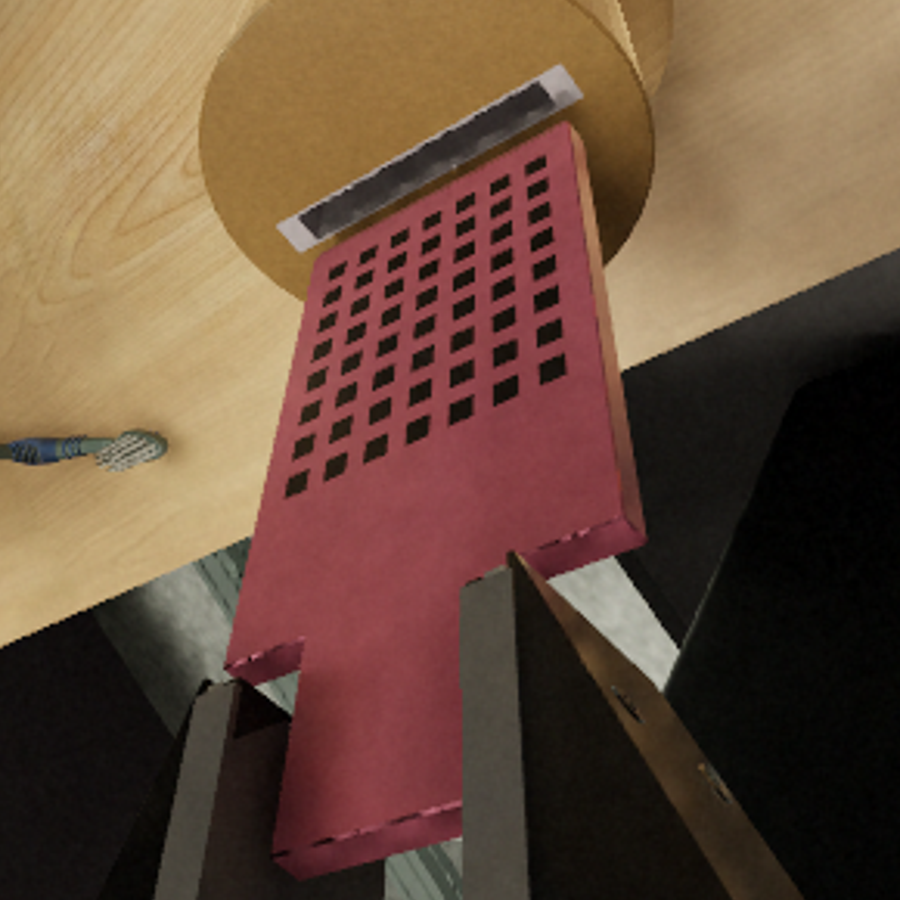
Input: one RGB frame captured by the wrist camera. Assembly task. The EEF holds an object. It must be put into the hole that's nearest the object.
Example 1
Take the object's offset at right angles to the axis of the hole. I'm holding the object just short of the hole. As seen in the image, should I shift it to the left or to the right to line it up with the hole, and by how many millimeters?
To the left, 4.3 mm
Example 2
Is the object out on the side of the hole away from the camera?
No
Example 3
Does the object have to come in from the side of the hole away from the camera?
No
